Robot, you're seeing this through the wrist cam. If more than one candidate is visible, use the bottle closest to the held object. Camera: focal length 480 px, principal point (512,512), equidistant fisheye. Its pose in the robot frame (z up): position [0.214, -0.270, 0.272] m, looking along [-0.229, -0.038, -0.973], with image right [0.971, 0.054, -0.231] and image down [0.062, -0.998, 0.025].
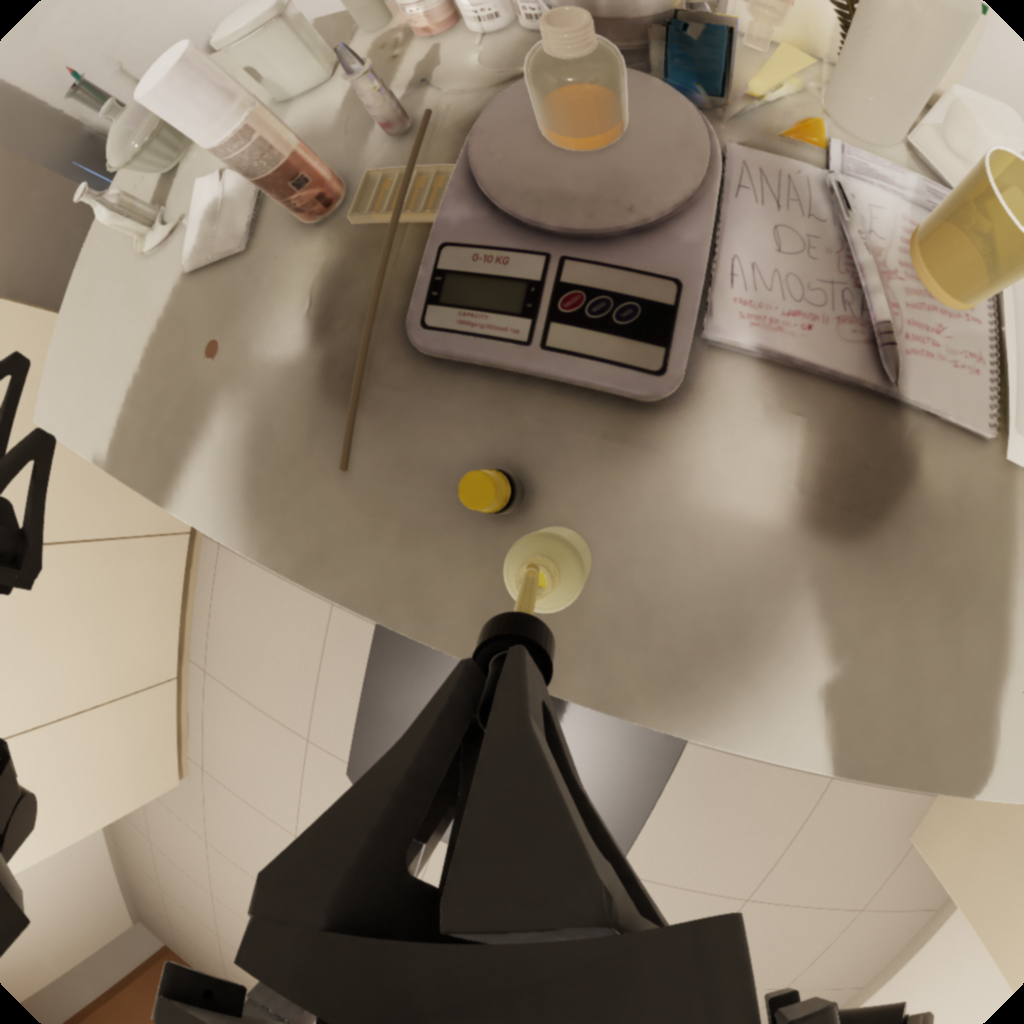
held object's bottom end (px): (533,566)
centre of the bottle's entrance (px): (533,582)
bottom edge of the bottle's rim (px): (533,595)
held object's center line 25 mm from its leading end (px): (527,592)
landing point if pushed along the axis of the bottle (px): (534,565)
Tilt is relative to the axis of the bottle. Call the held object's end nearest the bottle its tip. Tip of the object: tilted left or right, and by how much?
Left by 6°
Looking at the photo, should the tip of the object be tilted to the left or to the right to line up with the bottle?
To the right.
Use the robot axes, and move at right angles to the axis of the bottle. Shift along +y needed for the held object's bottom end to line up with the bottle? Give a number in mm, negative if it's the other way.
-7.2
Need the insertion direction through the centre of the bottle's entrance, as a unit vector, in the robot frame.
[0.00, 0.00, -1.00]
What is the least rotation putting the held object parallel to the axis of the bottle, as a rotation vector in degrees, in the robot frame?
[-14, -7, 0]
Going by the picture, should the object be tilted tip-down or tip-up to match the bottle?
tip-down
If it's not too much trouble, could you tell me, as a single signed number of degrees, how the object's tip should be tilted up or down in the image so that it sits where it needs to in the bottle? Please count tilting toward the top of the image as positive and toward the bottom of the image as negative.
-15°
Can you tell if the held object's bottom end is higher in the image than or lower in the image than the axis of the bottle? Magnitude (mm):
7.2 mm higher
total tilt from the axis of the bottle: 16 degrees
